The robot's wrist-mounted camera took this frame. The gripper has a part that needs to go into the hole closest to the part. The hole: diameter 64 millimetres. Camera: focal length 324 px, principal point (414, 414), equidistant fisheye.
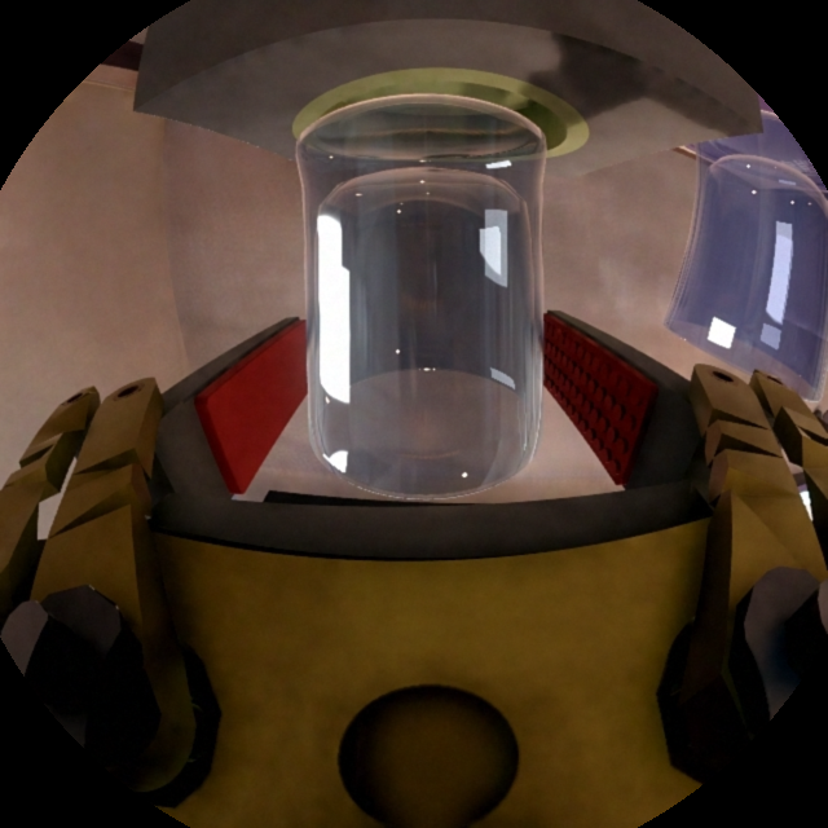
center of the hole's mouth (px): (440, 132)
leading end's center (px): (421, 136)
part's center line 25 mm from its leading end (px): (423, 223)
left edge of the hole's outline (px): (320, 140)
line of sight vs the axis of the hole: 71°
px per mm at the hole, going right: 3.9
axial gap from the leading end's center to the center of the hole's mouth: 1.7 mm
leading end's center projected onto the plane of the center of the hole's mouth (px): (421, 131)

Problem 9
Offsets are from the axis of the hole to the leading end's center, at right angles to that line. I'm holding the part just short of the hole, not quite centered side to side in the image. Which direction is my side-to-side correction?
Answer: Rightward.

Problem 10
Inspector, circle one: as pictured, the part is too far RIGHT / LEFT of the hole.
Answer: Left

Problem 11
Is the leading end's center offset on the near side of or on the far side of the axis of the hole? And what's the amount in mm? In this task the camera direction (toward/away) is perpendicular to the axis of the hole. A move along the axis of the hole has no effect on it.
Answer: 0.9 mm to the near side

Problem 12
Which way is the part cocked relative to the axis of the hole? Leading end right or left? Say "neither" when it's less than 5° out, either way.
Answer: neither
